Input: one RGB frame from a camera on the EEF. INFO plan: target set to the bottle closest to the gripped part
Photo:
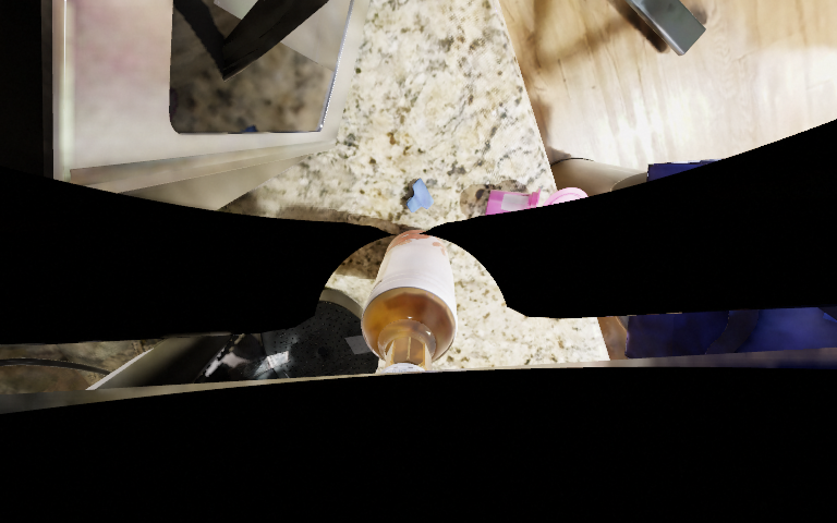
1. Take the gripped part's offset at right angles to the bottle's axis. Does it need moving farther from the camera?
Yes.
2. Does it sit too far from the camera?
No.
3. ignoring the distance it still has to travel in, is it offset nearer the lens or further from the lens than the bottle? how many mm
nearer the lens, 4.5 mm
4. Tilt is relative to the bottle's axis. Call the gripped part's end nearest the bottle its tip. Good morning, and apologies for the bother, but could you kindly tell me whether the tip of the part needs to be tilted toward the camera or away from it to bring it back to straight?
Toward
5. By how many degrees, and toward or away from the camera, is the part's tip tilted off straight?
4 degrees, away from the camera.
